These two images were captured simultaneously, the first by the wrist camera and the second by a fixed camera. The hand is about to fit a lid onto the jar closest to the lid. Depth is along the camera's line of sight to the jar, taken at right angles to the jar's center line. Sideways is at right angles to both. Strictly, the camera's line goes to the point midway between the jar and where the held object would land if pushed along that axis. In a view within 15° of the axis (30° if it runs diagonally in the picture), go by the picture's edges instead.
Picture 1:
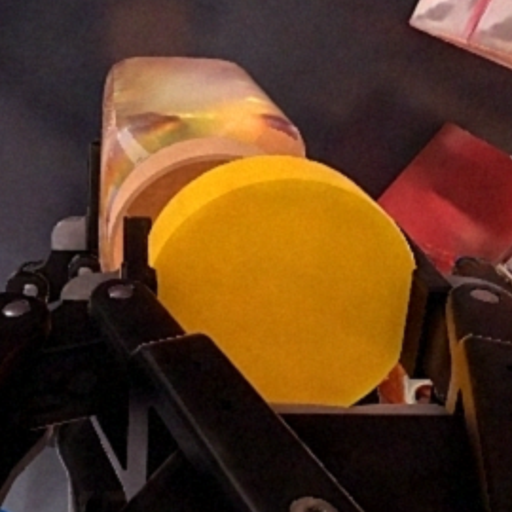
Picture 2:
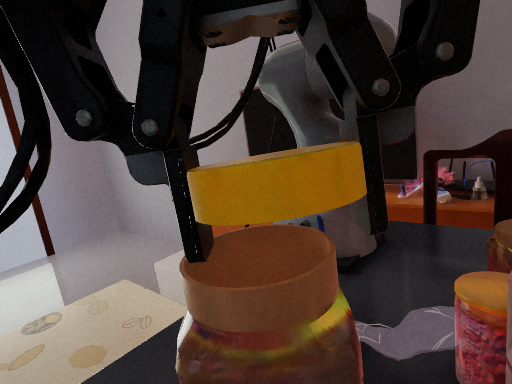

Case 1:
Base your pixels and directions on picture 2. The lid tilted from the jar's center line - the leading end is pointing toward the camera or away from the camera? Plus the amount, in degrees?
Toward, 3.7 degrees

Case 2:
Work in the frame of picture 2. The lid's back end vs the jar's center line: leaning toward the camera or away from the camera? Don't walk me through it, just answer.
Away

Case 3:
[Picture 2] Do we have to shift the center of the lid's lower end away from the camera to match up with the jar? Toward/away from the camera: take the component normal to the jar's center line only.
No

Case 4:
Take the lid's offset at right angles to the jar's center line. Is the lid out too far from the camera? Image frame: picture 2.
Yes

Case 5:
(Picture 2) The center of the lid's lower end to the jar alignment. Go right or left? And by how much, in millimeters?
Left, 9.9 mm

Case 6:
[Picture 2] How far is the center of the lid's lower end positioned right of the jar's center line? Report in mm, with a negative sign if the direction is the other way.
9.9

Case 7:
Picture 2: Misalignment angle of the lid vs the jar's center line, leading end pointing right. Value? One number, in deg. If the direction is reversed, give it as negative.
1.6

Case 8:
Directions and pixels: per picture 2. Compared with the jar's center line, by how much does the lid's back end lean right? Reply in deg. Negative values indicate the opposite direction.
-1.6

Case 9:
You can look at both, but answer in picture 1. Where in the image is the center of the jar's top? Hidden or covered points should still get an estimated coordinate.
(213, 253)

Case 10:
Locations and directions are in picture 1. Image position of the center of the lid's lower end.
(266, 276)

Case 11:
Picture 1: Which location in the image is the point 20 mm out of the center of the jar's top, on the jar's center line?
(226, 294)

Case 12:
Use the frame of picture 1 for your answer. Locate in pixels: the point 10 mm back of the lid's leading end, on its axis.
(275, 297)

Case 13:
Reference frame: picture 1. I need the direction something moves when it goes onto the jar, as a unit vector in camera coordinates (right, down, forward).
[-0.04, -0.34, 0.94]

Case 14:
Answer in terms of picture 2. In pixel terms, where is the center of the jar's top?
(256, 249)

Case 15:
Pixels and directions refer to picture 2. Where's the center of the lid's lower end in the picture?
(278, 200)

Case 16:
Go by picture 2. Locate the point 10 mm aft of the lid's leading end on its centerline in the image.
(273, 172)

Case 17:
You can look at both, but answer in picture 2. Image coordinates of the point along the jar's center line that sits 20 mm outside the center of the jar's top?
(248, 194)

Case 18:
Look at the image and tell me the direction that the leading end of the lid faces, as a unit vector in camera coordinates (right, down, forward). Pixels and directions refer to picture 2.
[0.17, 0.98, 0.14]

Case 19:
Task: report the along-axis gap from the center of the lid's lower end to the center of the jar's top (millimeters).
16.0 mm

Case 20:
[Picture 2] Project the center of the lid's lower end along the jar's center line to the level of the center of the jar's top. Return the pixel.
(283, 243)

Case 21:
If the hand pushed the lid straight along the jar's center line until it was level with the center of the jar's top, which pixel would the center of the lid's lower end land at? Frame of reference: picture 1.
(252, 245)
